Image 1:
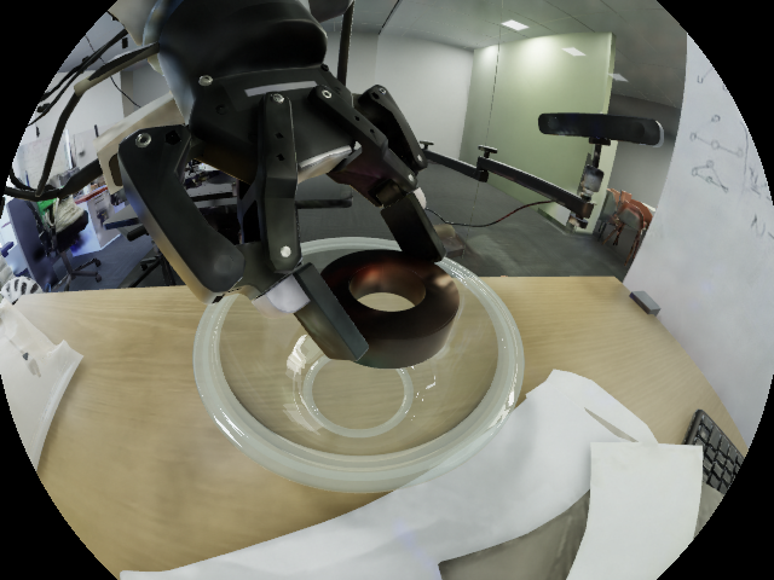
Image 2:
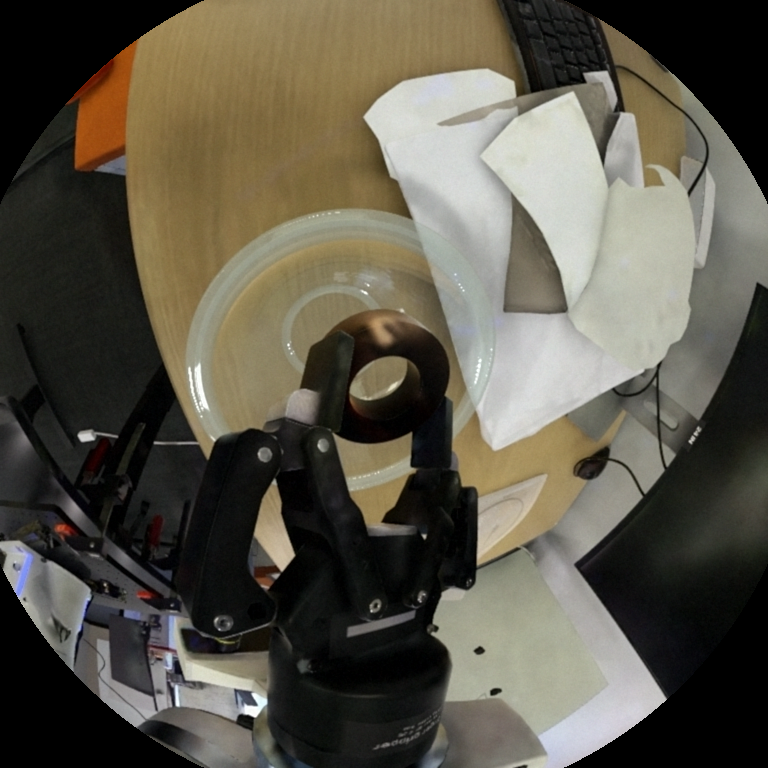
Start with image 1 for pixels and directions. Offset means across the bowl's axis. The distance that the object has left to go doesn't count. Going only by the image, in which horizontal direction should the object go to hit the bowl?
Leftward
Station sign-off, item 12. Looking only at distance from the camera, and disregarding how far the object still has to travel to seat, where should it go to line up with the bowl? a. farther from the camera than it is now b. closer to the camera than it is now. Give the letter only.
a
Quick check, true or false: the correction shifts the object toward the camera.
False
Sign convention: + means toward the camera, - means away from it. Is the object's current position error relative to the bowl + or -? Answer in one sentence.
The error is +.
